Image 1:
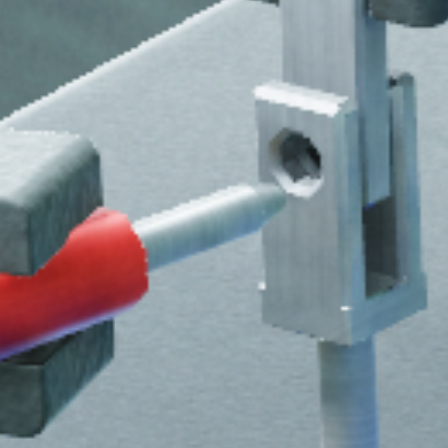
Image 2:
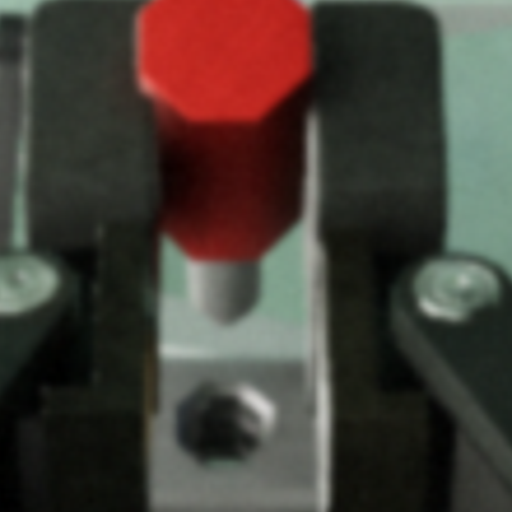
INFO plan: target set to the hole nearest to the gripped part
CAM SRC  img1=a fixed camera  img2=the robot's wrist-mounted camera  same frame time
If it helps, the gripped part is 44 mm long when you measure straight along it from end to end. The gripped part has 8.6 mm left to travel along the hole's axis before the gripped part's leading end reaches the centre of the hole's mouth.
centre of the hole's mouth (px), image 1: [296, 162]
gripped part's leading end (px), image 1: [278, 197]
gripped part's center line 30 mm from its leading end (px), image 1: [50, 280]
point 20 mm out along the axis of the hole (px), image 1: [164, 221]
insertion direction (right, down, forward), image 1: [0.66, -0.30, 0.69]
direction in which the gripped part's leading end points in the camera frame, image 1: [0.73, -0.27, 0.62]
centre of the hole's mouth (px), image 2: [223, 425]
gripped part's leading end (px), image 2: [224, 310]
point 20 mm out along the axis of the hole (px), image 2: [226, 299]
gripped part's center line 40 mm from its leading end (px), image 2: [225, 68]
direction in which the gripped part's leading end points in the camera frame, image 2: [0.02, 0.39, 0.92]
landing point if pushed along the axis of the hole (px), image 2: [223, 363]
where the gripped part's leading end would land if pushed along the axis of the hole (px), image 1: [334, 172]
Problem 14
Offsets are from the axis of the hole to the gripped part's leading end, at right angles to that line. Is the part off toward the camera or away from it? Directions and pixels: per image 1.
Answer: toward
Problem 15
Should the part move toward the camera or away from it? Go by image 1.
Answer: away
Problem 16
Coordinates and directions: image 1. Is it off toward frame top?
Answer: No
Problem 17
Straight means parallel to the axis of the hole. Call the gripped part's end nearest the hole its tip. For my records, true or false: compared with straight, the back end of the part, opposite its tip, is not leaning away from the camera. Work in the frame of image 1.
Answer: False
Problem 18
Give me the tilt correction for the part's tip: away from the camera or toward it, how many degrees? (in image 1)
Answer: Away from the camera, 5°
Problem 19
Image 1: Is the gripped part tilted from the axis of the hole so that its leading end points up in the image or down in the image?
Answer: down
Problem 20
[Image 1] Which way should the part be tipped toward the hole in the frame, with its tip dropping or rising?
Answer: rising
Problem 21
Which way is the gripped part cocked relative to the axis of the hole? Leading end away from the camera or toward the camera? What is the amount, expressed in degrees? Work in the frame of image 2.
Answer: away, 6 degrees
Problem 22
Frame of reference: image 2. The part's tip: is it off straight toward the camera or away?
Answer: Away, by 6°.
